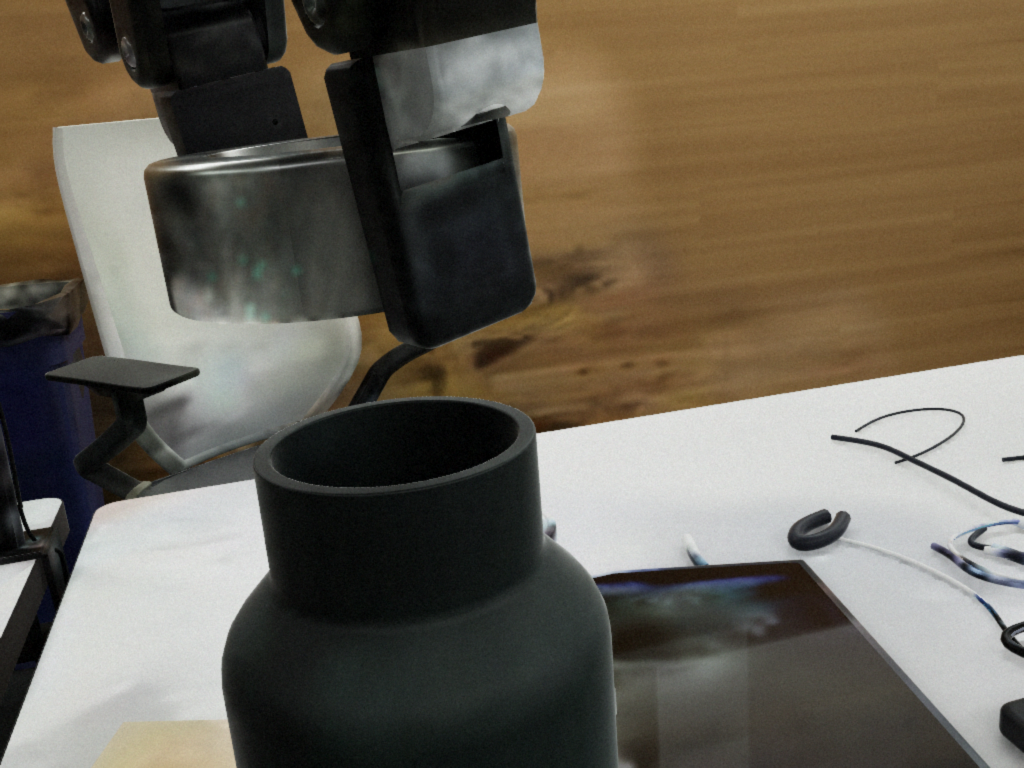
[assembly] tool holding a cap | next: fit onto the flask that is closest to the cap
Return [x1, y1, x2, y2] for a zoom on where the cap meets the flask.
[70, 90, 660, 680]
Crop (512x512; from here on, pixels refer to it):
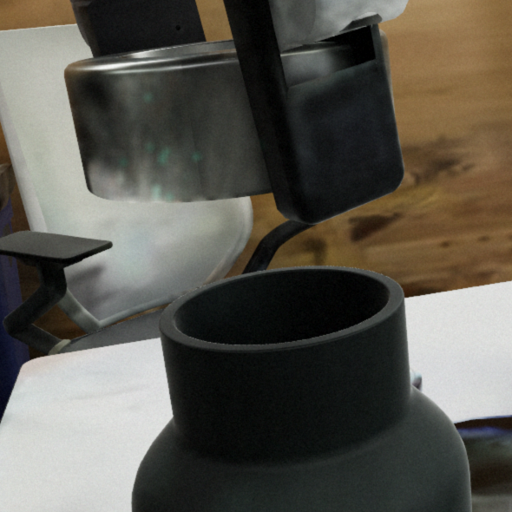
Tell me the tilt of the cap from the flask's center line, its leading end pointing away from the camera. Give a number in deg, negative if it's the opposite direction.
0
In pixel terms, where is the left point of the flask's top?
[157, 317]
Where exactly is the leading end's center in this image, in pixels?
[246, 165]
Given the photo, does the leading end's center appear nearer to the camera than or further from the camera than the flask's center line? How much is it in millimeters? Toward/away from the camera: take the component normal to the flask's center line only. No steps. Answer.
3.6 mm nearer
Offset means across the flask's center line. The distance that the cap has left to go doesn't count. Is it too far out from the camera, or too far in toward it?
Too far in toward the camera, 3.6 mm.
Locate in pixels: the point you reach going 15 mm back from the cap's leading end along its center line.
[233, 83]
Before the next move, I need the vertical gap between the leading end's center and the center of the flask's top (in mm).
28.7
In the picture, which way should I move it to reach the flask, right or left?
right
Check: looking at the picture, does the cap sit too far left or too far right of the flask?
Too far left
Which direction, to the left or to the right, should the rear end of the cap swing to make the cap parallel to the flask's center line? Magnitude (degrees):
2° right
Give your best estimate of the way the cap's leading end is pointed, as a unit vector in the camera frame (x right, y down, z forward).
[0.10, 0.95, 0.29]
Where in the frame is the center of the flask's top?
[282, 302]
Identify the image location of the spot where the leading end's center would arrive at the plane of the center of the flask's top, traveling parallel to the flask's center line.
[264, 310]
